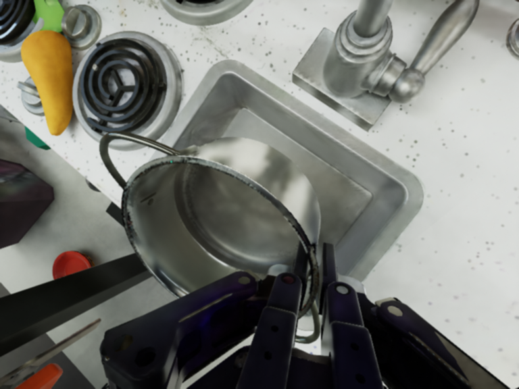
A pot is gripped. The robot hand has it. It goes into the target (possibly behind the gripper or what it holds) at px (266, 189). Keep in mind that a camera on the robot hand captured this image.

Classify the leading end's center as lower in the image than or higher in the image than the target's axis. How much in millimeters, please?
lower, 14.6 mm

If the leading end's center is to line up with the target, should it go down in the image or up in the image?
up

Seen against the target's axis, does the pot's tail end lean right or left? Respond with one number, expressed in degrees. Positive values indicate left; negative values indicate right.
11

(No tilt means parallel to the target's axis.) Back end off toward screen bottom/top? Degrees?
Toward screen bottom, 29°

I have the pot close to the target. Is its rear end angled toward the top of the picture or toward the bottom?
Bottom
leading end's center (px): [247, 205]
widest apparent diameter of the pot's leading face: 129 px
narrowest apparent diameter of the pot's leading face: 100 px
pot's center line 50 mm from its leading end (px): [218, 245]
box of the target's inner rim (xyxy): [145, 67, 414, 322]
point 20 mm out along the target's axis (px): [262, 188]
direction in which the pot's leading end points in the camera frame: [0.34, -0.47, 0.81]
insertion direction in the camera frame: [0.18, 0.01, 0.98]
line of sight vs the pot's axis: 40°

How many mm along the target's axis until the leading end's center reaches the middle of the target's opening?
Can't tell exactly when looking along the axis: probably 45 to 70 mm. A side view would settle it.
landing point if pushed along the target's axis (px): [258, 203]
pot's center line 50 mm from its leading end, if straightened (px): [229, 208]
